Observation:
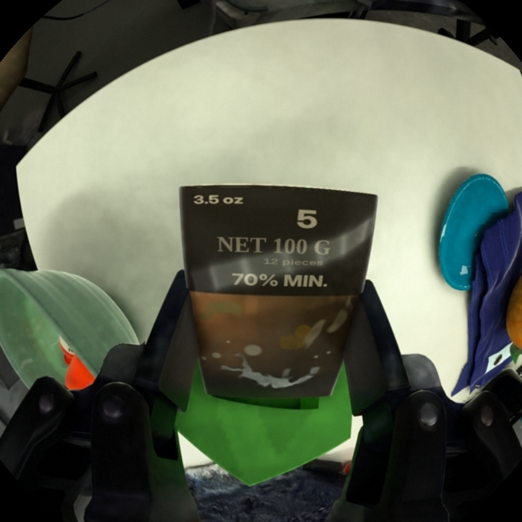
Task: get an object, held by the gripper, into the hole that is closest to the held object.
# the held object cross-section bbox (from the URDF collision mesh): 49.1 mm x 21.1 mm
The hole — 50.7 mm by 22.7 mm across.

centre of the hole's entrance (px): (266, 382)
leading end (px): (268, 379)
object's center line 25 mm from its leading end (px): (272, 334)
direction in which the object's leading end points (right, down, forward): [-0.02, 0.94, 0.35]

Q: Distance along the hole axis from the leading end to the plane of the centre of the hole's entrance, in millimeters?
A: Hard to tell from nearly end-on: roughly 4 to 16 mm. A look from the side would settle it.
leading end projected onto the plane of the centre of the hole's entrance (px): (266, 382)
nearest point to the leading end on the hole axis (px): (269, 379)
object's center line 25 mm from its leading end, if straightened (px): (281, 368)

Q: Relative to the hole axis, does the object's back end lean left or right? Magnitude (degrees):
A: left, 5 deg

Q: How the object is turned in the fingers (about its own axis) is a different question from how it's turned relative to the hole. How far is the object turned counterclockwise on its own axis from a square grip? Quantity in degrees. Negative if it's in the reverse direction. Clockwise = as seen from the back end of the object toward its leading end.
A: 1

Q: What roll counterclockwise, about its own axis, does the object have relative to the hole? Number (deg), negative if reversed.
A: 5

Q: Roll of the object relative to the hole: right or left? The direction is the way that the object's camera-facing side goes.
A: right

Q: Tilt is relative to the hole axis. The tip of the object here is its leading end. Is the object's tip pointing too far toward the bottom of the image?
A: Yes

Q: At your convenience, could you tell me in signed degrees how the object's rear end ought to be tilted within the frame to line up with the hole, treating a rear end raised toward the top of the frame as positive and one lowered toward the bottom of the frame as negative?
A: -31°

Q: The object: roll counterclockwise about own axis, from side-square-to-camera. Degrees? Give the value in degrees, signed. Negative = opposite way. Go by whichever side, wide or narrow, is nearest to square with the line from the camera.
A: 4
